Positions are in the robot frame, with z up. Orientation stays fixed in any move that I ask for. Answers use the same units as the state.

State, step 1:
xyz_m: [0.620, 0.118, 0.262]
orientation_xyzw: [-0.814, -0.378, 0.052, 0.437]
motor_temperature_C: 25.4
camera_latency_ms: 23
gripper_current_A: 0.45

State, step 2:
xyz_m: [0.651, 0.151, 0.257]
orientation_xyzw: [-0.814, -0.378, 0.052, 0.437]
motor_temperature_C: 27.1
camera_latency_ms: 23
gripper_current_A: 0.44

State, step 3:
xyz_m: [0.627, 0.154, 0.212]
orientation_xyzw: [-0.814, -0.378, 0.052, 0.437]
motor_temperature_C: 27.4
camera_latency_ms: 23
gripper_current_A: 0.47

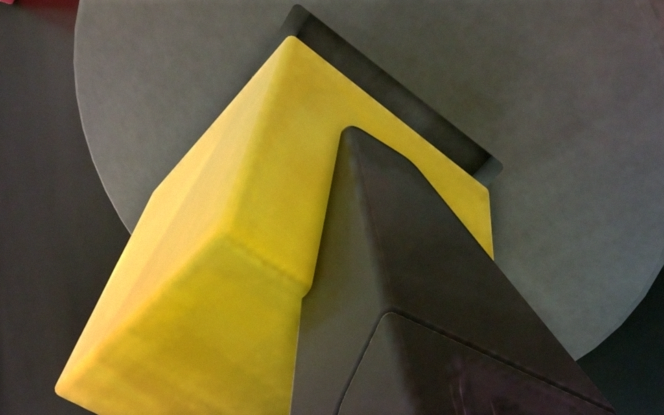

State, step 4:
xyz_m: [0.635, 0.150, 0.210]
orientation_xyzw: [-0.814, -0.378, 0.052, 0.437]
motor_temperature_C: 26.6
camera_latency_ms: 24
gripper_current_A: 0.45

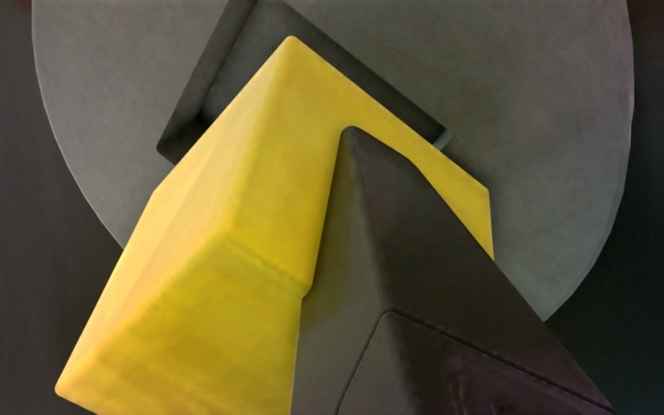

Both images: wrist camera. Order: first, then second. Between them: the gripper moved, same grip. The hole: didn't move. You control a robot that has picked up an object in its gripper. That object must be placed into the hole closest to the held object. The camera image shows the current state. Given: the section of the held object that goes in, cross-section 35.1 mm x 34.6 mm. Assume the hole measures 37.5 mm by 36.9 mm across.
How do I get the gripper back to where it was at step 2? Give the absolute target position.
[0.651, 0.151, 0.257]
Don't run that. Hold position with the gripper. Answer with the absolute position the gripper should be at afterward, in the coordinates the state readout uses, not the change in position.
[0.635, 0.150, 0.210]
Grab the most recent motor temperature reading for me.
26.6 C
